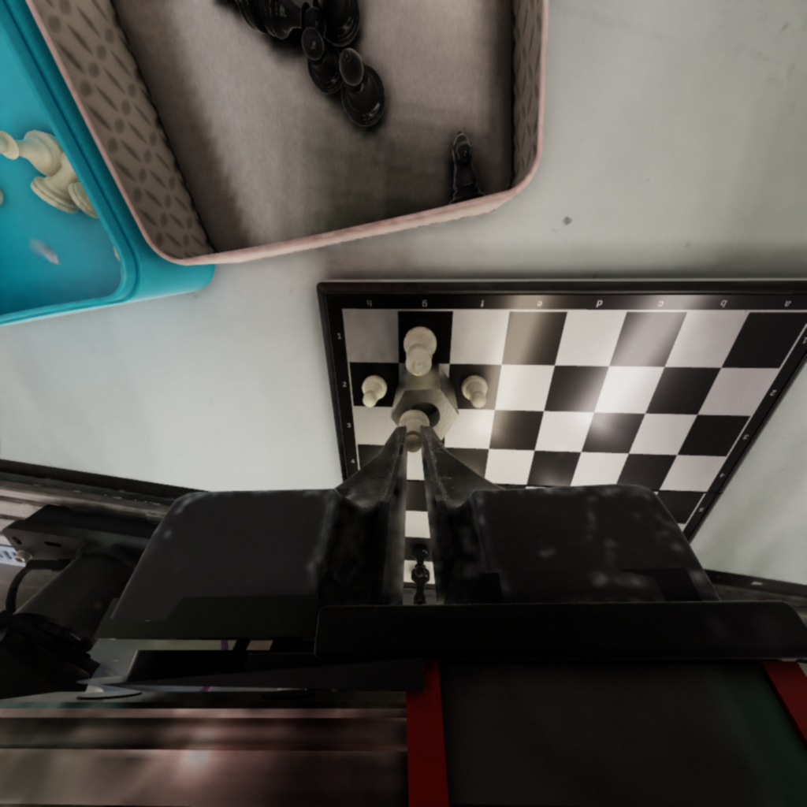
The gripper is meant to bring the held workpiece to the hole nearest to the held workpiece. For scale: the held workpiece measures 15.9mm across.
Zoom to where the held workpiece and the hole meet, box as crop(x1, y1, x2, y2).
crop(380, 390, 480, 490)
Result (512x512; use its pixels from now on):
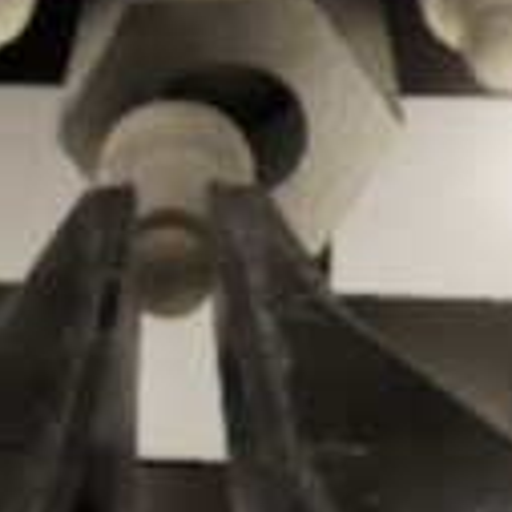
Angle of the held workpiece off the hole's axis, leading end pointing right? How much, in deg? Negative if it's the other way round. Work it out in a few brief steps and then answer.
Leading end at (176,165)
20 mm back along its center line: (169,272)
If it were straight, that would be at (168,276)
The difference has a component of 0.9 px right
At about 10.79 px/mm, that's 0.9 / 10.79 = 0.1 mm
Its tail end leans asin(0.1 / 20) = 0° that way
Answer: 0
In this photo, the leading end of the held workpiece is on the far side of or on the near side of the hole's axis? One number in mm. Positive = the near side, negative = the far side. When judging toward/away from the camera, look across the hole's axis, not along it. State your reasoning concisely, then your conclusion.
Leading end at (176,165), hole at (227,133)
Gap along the axis ≈ 2.7 mm
Pushed straight in, it lands at (177,152)
Its miss has a component of 21.9 px to the far side
Scale that way ≈ 8.22 px/mm
Offset = 21.9 / 8.22 = 2.7 mm
Answer: -2.7
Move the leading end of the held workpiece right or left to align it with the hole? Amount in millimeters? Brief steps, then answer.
Leading end at (176,165), hole at (227,133)
Gap along the axis ≈ 2.7 mm
Pushed straight in, it lands at (177,152)
Its miss has a component of 48.7 px left
Scale that way ≈ 9.5 px/mm
Offset = 48.7 / 9.5 = 5.1 mm
Answer: right, 5.1 mm
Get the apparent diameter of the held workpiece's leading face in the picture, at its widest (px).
152 px
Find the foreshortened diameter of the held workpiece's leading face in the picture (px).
132 px
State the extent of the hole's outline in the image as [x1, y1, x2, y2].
[147, 62, 307, 201]
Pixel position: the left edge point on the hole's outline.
(146,129)
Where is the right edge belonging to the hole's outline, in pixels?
(307,137)
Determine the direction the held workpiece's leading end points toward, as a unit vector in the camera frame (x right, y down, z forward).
[0.07, -0.44, 0.90]
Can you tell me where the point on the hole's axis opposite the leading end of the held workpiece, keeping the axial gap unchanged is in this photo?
(226,146)
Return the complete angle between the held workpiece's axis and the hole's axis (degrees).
1°
